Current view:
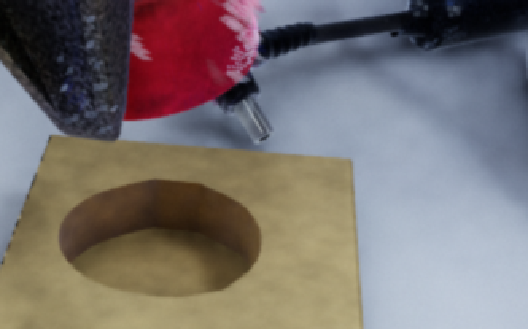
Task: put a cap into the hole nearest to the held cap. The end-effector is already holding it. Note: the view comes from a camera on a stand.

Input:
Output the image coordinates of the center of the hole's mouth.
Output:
[163, 234]
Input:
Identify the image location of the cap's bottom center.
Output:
[166, 67]
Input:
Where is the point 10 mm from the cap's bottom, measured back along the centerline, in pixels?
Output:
[152, 9]
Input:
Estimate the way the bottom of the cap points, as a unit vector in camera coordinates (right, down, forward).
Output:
[0.16, 0.71, 0.69]
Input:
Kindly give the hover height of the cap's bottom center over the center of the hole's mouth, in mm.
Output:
31.6
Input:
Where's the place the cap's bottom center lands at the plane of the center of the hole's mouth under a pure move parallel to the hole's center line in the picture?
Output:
[163, 232]
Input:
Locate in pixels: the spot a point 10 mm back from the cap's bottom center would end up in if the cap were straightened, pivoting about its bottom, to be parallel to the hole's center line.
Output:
[167, 6]
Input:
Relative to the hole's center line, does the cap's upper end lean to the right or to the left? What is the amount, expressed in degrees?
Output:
13° left
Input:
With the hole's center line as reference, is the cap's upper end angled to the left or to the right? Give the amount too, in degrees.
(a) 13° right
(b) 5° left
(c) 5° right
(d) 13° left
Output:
d
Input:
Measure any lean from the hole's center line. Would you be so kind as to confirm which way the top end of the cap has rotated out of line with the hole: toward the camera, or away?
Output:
Toward
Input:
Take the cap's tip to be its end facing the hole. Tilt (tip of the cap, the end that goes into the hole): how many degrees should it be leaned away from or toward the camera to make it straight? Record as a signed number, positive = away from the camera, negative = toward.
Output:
-4°
